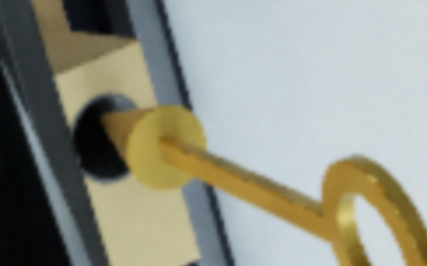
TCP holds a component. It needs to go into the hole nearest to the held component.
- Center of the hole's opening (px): [108, 138]
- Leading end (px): [104, 118]
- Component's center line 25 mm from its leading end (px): [149, 139]
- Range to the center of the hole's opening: 33.6 cm
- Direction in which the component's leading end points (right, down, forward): [-0.35, -0.05, 0.93]
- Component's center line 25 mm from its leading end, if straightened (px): [166, 131]
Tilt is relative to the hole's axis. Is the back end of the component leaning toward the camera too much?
Yes
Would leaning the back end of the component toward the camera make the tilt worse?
Yes
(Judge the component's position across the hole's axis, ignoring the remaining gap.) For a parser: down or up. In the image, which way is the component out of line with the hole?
up
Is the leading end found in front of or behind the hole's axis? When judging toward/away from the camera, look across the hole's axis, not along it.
In front
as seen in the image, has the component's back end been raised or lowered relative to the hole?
it's been lowered.
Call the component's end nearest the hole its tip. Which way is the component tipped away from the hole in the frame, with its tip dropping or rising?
rising
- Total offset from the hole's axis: 5.2 mm
